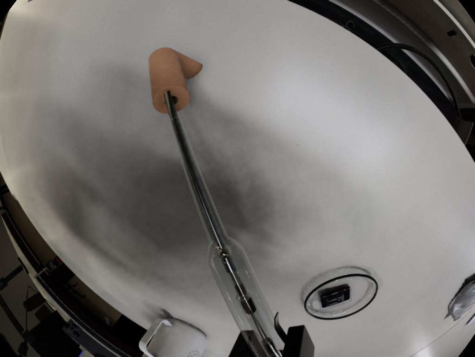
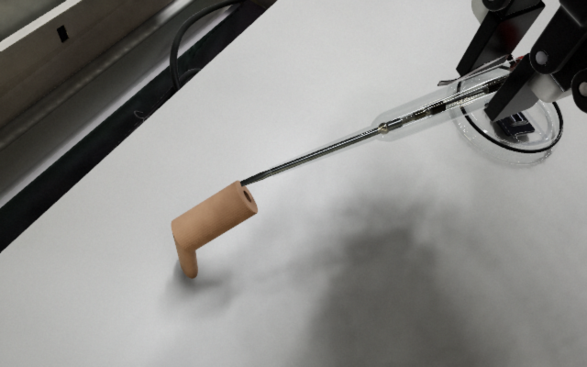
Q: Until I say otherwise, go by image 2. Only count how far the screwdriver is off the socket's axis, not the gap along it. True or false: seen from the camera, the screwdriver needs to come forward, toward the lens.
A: False
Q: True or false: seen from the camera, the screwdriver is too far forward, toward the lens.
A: True
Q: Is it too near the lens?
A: Yes
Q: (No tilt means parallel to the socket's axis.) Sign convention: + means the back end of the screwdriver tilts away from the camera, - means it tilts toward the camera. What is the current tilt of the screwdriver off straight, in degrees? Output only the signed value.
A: +10.8
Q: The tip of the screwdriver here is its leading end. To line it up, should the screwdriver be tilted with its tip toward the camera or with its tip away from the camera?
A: Tilt it 10.8° with its tip away from the camera.
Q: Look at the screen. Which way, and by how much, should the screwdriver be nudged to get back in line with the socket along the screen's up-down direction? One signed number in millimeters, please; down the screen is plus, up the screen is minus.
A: +6.0 mm
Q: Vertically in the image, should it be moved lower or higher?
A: Lower
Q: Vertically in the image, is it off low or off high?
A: High
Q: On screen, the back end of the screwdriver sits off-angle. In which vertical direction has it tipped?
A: Down
